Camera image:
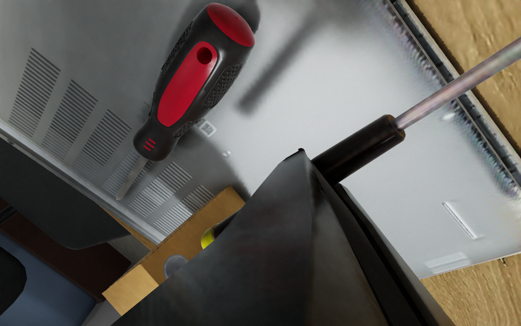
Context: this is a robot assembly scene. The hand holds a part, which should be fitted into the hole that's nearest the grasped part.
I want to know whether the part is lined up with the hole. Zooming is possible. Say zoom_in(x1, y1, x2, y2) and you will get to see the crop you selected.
zoom_in(150, 220, 250, 320)
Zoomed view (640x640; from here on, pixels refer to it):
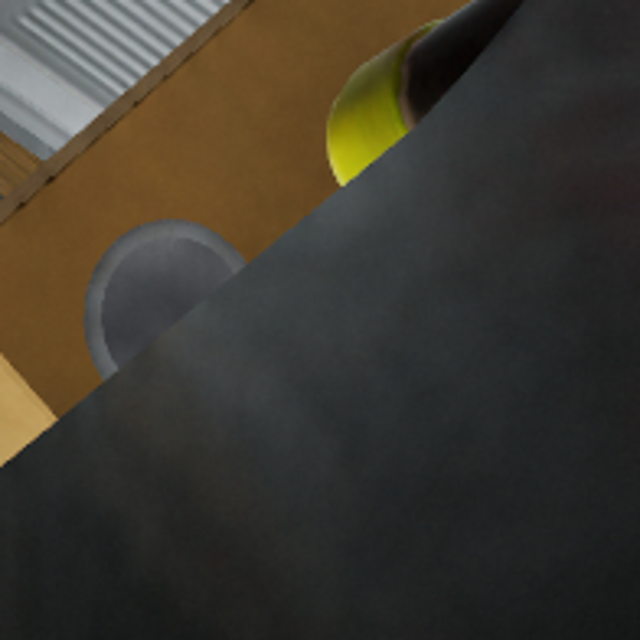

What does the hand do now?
Swing the part's tail end 8.8° farther from the camera, pivoting on its leading end. Move the part 2 mm down in the image and 2 mm closer to the camera. Then slide it straight in.
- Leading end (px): (387, 146)
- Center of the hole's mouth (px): (176, 316)
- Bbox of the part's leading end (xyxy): [318, 72, 454, 222]
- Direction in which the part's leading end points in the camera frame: [-0.58, 0.48, 0.66]
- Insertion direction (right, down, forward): [-0.66, 0.53, 0.54]
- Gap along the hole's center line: 27 mm
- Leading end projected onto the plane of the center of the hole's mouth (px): (183, 279)
